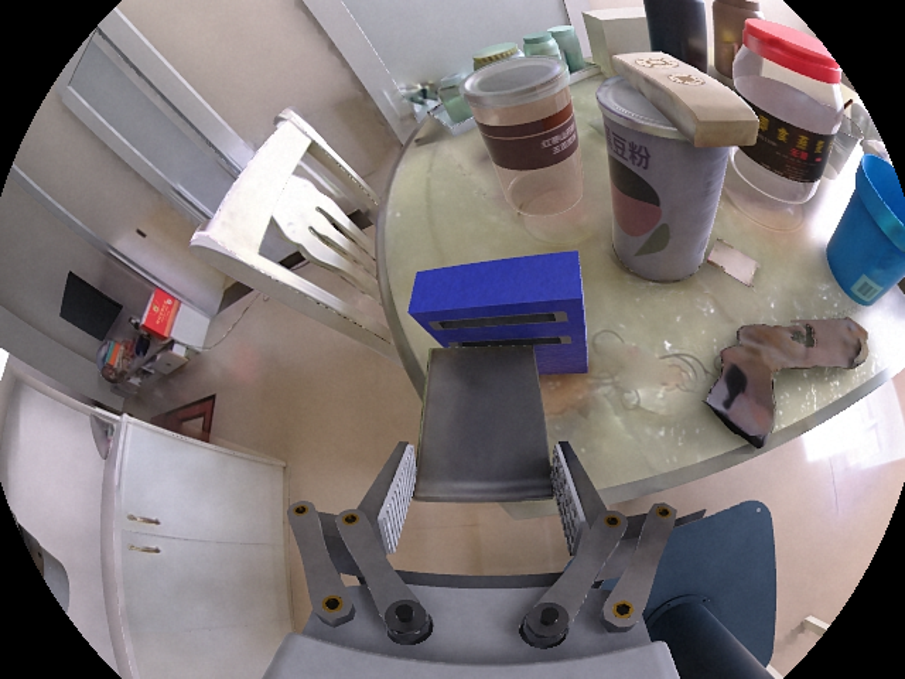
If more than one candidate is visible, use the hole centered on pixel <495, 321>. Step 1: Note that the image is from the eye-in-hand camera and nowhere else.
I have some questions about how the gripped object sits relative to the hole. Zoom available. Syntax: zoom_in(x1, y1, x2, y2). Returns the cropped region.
zoom_in(350, 280, 620, 550)
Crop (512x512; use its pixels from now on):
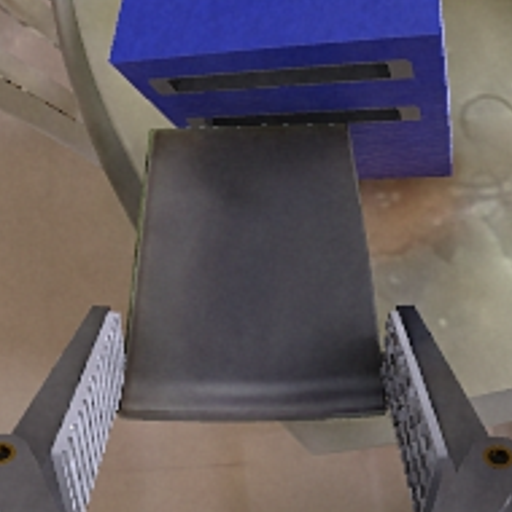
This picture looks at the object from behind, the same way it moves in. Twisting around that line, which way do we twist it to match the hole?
Counterclockwise.
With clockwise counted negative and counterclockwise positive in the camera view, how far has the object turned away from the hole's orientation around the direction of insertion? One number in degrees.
-16.4°
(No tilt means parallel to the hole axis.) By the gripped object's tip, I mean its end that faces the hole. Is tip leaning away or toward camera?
away
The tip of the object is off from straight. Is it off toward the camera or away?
away
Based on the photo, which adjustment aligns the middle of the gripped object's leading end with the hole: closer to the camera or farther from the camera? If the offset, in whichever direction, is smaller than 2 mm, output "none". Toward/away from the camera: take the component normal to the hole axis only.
closer
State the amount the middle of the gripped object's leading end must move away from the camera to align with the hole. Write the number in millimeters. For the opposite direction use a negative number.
-25.4
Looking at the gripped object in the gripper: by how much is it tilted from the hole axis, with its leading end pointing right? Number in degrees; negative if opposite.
-5.6
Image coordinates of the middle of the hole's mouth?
(275, 78)
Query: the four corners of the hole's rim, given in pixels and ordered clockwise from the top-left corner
(165, 79), (387, 62), (391, 78), (177, 92)
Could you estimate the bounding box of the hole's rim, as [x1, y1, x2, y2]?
[165, 62, 391, 92]
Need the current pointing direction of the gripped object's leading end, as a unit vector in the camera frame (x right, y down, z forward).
[0.04, -0.71, 0.70]
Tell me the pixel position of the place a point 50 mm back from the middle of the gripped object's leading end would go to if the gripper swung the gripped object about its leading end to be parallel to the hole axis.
(234, 268)
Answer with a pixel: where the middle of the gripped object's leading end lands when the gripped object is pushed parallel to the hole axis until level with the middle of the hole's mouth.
(251, 109)
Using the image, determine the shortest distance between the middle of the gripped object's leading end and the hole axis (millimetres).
26.4 mm
